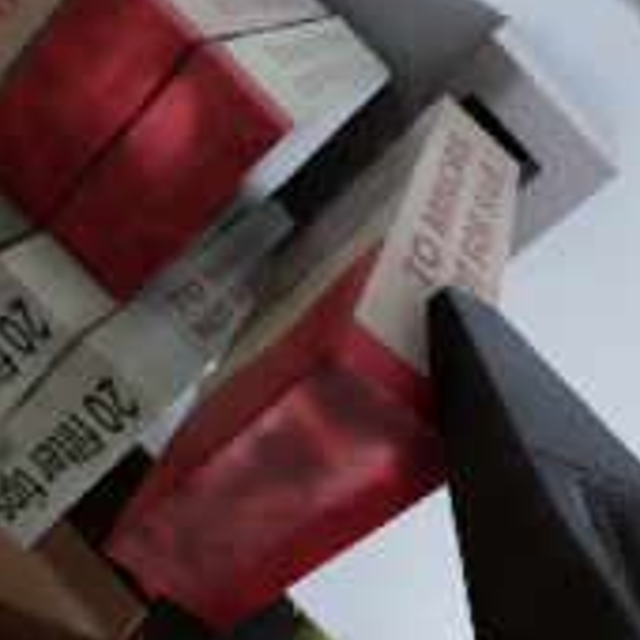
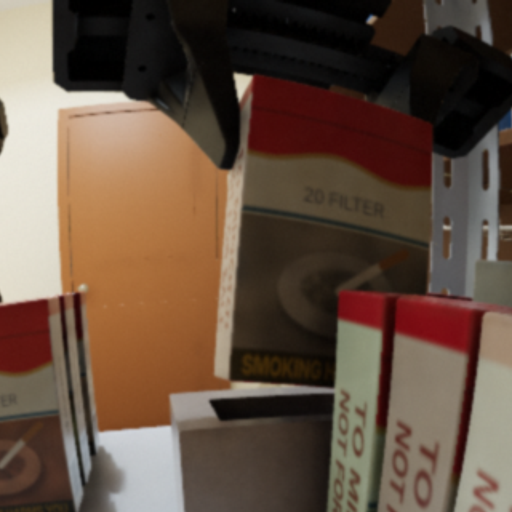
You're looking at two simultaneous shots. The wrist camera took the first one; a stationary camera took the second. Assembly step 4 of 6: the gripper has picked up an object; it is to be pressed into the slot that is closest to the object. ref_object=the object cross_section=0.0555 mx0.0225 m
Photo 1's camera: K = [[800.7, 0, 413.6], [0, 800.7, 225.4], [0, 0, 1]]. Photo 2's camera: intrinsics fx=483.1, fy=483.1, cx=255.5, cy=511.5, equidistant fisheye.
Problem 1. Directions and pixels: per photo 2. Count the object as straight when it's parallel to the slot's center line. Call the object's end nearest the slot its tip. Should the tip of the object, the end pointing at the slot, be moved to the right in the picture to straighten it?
Yes
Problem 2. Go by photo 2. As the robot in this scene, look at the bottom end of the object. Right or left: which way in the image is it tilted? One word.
left
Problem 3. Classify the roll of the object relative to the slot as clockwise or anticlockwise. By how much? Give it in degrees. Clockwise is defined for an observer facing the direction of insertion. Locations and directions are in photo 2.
1° anticlockwise
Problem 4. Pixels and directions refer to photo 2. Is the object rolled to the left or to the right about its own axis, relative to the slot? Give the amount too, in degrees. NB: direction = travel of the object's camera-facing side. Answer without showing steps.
1° right
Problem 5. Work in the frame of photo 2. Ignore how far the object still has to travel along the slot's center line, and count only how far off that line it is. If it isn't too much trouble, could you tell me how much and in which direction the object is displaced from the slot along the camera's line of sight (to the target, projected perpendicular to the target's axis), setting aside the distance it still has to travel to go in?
3.5 mm toward the camera
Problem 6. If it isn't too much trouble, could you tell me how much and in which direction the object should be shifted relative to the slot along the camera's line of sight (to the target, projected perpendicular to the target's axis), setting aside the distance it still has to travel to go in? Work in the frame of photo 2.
3.5 mm away from the camera
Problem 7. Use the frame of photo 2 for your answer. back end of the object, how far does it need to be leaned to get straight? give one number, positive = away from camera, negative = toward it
-10°
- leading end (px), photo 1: (397, 208)
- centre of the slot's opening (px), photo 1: (417, 210)
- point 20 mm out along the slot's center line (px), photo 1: (398, 238)
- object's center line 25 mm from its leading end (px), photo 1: (373, 265)
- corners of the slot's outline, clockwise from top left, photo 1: (302, 248), (471, 90), (543, 169), (369, 317)
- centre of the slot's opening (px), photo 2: (308, 403)
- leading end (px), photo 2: (315, 385)
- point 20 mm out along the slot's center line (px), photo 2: (310, 337)
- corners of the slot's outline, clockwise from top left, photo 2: (208, 399), (375, 391), (410, 411), (220, 421)
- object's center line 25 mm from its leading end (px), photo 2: (322, 299)
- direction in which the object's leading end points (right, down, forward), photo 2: [-0.07, 0.95, 0.31]
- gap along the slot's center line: 6.6 mm
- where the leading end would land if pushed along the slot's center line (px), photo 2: (314, 407)
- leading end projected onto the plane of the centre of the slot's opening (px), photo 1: (403, 200)
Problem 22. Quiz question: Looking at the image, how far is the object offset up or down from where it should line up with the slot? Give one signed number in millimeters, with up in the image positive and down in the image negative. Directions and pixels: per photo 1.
+2.3 mm
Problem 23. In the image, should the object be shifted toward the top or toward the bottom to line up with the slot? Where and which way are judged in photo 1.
Toward the bottom
